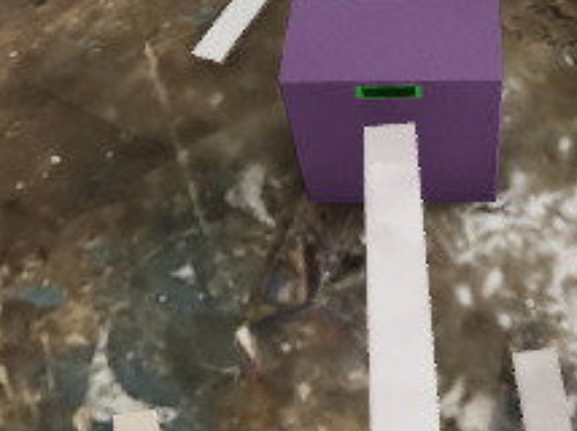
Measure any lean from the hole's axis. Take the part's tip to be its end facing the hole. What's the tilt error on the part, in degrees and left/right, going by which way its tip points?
4° left

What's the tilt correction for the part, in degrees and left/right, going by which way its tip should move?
4° right

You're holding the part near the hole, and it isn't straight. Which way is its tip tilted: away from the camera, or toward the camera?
away

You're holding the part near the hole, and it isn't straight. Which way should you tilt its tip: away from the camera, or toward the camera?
toward

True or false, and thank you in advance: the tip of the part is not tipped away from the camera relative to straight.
False

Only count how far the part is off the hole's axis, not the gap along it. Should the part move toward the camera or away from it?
away

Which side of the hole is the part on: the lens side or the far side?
the lens side
